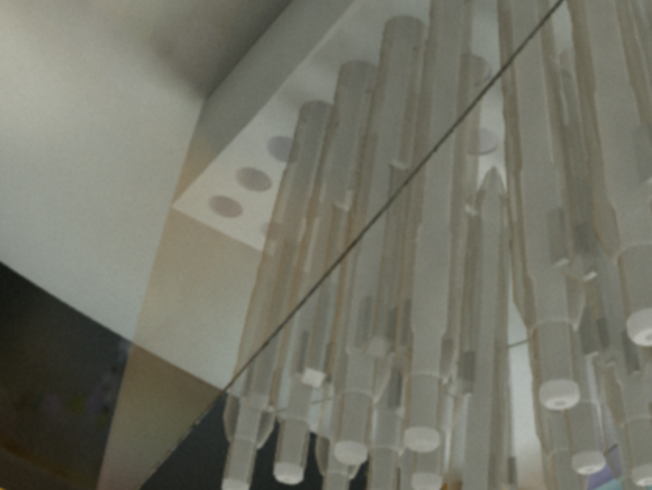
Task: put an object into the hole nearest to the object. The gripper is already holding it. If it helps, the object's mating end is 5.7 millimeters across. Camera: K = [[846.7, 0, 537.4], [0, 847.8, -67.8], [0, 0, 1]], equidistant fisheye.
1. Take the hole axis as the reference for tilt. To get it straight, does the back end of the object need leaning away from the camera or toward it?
Away from the camera

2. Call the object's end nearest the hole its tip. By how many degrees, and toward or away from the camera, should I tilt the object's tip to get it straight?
7 degrees, toward the camera.

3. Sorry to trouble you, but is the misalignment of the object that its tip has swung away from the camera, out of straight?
Yes

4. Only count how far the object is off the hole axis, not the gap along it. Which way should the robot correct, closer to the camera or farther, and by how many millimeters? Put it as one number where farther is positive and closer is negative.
+4.4 mm

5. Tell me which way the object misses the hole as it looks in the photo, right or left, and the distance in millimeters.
Right, 4.0 millimeters

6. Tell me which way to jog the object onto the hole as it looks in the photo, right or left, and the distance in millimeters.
Left, 4.0 millimeters

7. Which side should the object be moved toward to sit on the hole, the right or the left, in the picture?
left

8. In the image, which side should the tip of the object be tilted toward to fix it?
Left

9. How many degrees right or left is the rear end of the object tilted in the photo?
2° left.

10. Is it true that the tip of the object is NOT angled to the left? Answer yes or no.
yes
